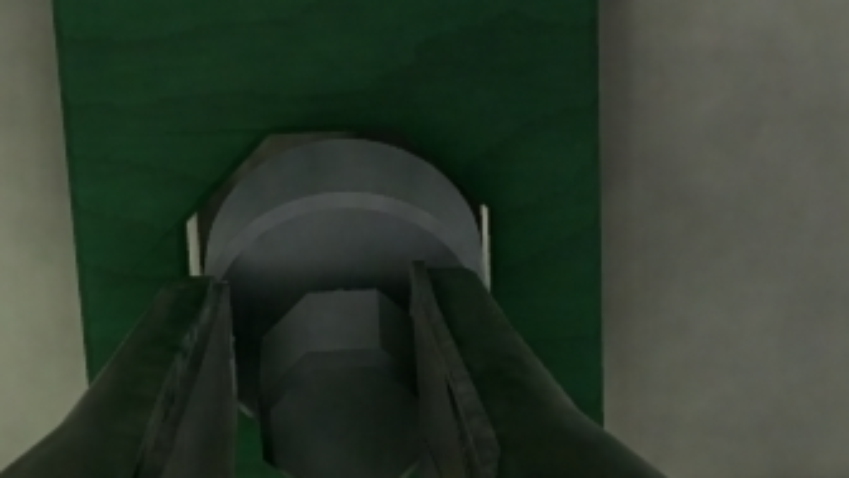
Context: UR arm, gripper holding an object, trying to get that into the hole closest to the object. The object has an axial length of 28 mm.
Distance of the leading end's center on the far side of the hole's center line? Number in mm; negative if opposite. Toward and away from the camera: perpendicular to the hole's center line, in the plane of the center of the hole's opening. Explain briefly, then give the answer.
Leading end at [344, 258], hole at [340, 278]
Gap along the axis ≈ 2.9 mm
Pushed straight in, it lands at [344, 247]
Its miss has a component of 30.5 px towards the camera
Scale that way ≈ 9.71 px/mm
Offset = 30.5 / 9.71 = 3.1 mm
=> -3.1
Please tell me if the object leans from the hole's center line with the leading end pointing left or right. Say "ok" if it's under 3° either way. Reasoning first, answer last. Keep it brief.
Leading end at [344, 258]
20 mm back along its center line: [347, 376]
If it were straight, that would be at [343, 347]
The difference has a component of 4.4 px right
At about 11.96 px/mm, that's 4.4 / 11.96 = 0.4 mm
Its rear end leans asin(0.4 / 20) = 1° that way, so its leading end points left
=> ok
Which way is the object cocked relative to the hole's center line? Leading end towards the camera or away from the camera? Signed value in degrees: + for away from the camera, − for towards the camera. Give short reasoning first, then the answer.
Leading end at [344, 258]
20 mm back along its center line: [347, 376]
If it were straight, that would be at [343, 347]
The difference has a component of 29.4 px away from the camera
At about 11.05 px/mm, that's 29.4 / 11.05 = 2.7 mm
Its rear end leans asin(2.7 / 20) = 8° that way, so its leading end points towards the camera
=> -8
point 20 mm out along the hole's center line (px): [338, 367]
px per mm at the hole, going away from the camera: 9.7
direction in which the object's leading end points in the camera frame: [-0.04, -0.37, 0.93]
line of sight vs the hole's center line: 22°
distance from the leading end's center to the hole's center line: 3.2 mm
